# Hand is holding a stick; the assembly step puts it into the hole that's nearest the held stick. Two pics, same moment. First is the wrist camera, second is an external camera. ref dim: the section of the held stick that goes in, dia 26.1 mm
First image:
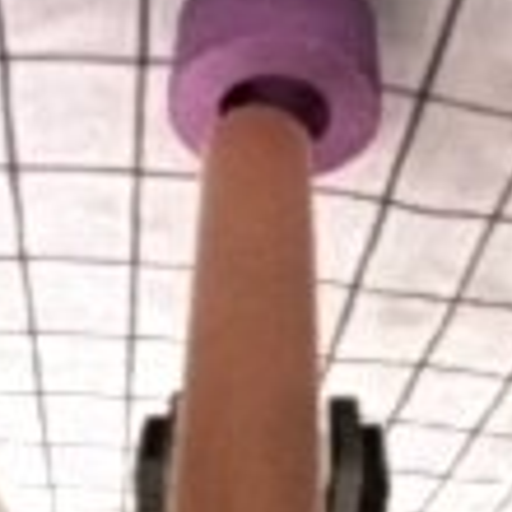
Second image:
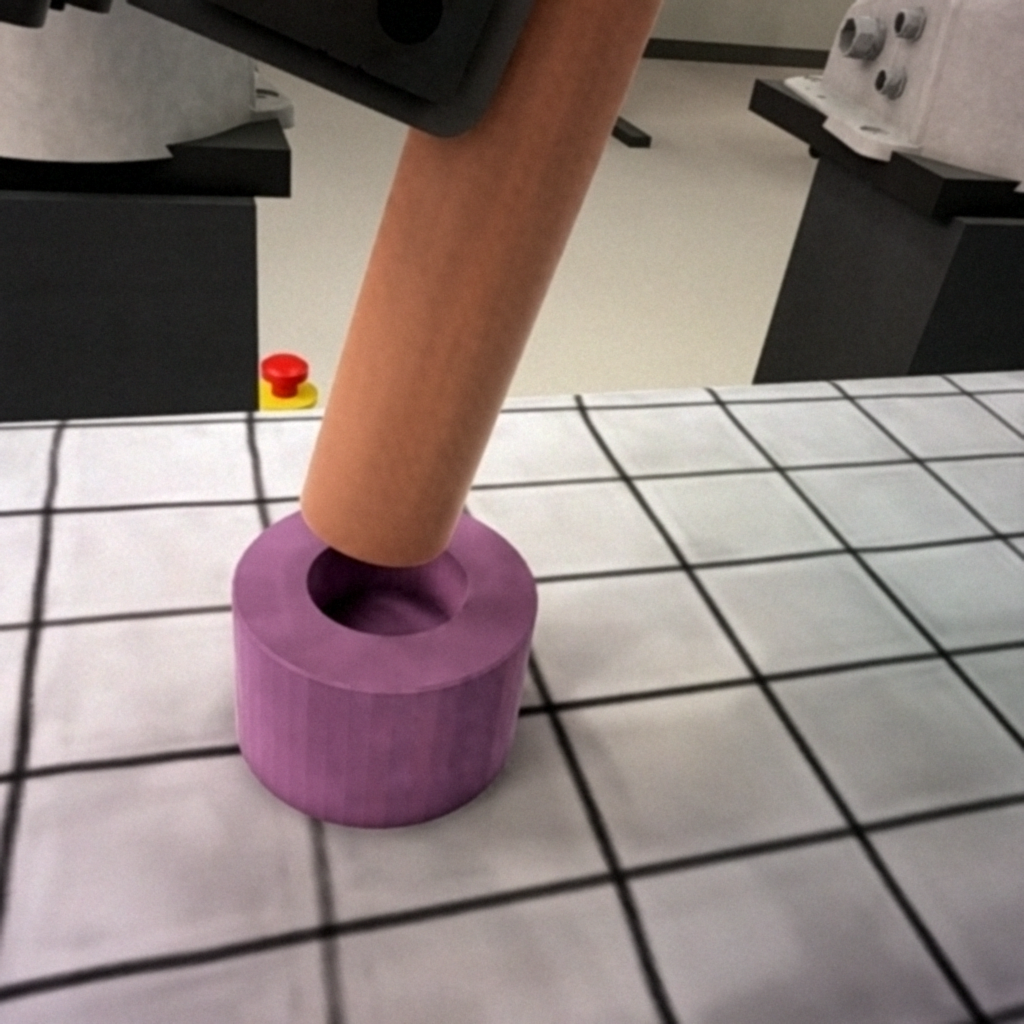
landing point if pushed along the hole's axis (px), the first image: (258, 120)
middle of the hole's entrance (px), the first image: (274, 114)
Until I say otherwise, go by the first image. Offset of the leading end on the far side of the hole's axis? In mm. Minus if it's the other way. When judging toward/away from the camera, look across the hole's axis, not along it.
2.1
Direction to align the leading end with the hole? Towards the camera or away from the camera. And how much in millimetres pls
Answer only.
towards, 2.1 mm
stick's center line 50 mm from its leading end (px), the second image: (468, 246)
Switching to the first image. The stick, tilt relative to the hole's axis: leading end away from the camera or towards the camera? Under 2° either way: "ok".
away
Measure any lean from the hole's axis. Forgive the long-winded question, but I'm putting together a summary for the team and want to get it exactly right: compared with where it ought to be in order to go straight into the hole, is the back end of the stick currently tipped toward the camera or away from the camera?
Toward
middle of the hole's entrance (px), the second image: (388, 580)
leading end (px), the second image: (373, 524)
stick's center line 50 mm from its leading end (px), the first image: (252, 272)
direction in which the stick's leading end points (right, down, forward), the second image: [-0.34, 0.81, 0.47]
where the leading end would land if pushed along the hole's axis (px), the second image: (370, 568)
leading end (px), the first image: (257, 146)
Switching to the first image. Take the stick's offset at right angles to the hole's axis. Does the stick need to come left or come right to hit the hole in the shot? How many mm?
Right, 3.8 mm
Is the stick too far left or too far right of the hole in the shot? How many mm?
Left, 3.8 mm
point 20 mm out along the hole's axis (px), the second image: (396, 484)
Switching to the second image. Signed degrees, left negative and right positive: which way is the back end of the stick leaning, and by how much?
+13°
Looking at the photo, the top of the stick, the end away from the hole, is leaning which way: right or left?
right
